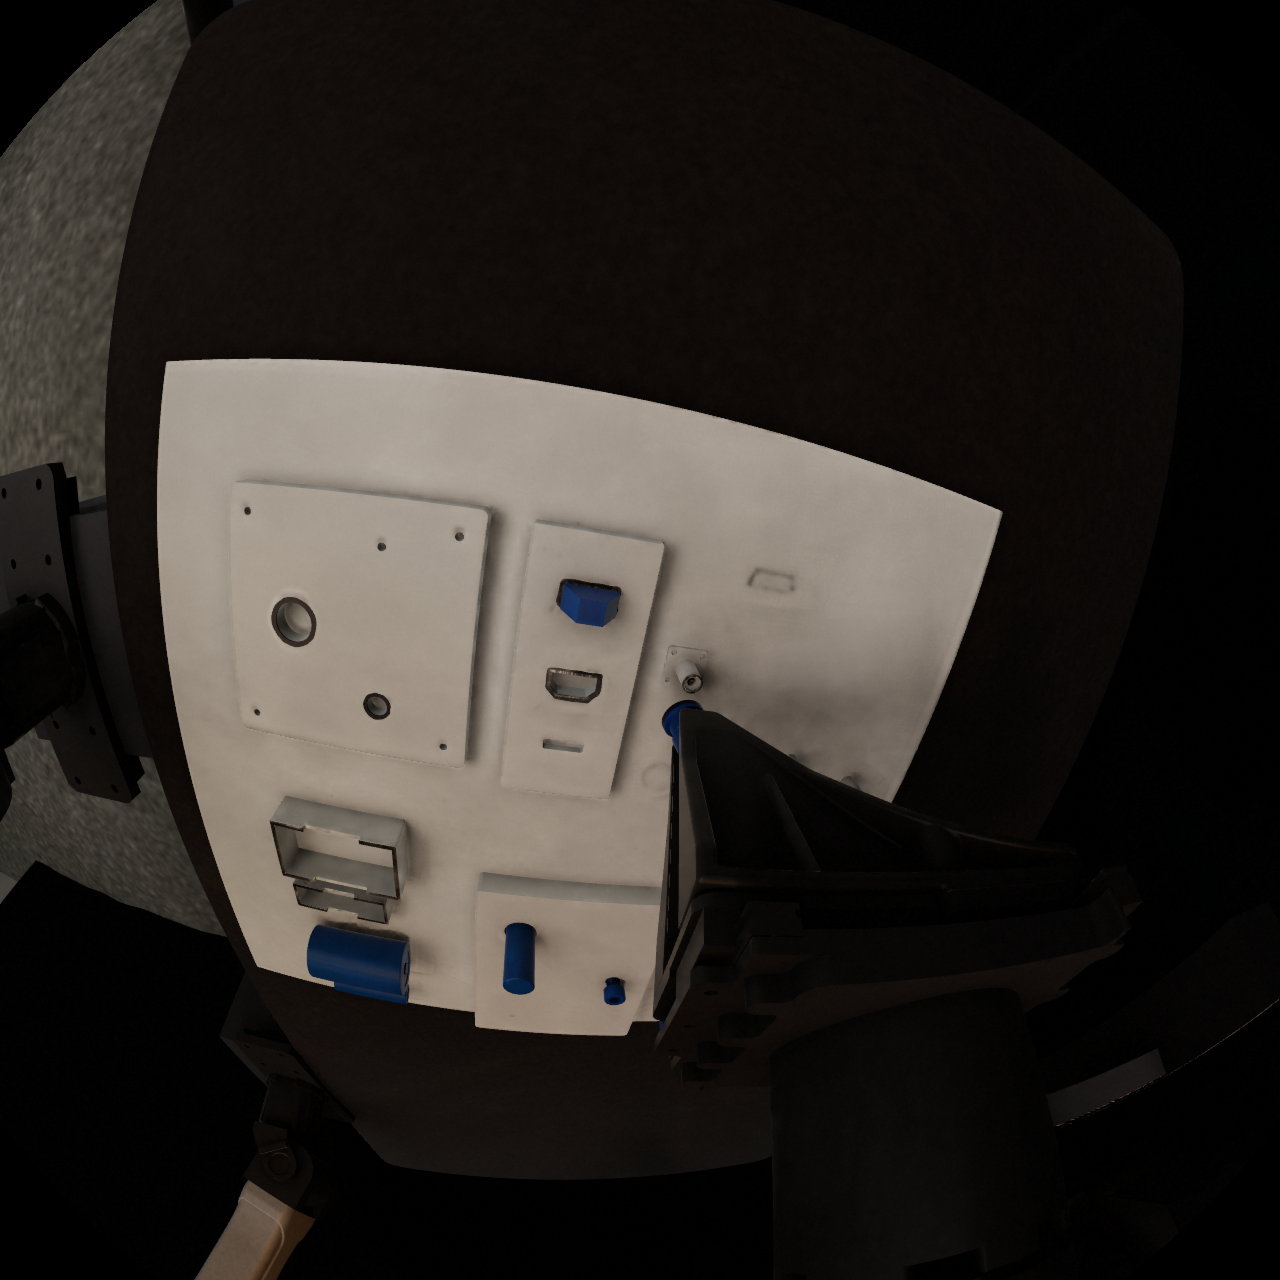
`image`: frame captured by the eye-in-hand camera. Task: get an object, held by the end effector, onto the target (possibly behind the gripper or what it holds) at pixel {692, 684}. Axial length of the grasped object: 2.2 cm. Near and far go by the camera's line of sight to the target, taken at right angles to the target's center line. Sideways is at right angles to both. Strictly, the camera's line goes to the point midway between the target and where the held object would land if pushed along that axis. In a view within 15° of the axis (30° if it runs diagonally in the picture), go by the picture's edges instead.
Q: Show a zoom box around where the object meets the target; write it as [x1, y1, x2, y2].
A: [620, 610, 770, 760]
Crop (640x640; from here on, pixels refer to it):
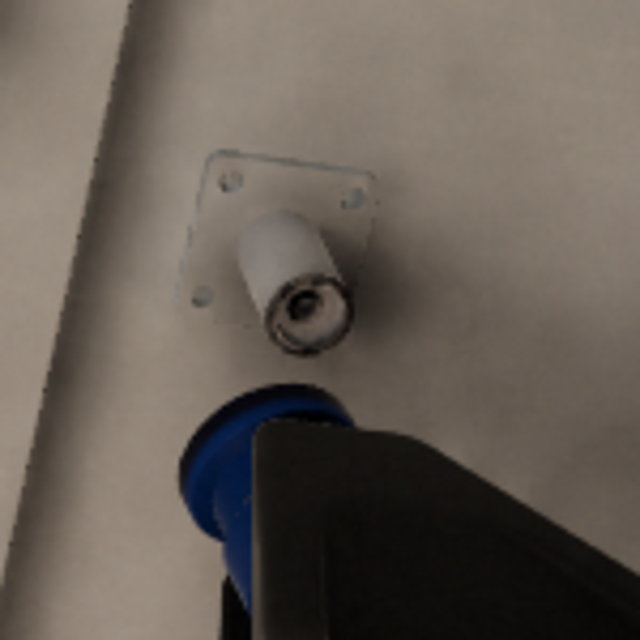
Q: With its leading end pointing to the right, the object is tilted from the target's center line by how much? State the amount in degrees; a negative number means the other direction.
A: -5
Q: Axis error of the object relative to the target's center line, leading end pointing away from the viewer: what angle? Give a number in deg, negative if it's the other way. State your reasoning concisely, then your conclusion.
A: If it were straight, the object would be seen about 32° from end-on
It's seen about 47° from end-on
Its back end leans 47 - 32 = 15° away from the viewer, so its leading end points toward the viewer
Answer: -15
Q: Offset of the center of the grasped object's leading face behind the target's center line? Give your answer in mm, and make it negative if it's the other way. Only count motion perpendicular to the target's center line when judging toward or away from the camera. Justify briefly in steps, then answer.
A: Leading end at (263, 452), target at (310, 317)
Gap along the axis ≈ 34.2 mm
Pushed straight on, it lands at (191, 264)
Its miss has a component of 95.9 px toward the viewer
Scale that way ≈ 9.72 px/mm
Offset = 95.9 / 9.72 = 9.9 mm
Answer: -9.9
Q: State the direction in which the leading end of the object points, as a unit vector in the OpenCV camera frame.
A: [-0.30, -0.54, 0.79]
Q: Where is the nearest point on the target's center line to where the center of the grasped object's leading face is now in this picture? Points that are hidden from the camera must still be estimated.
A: (399, 509)
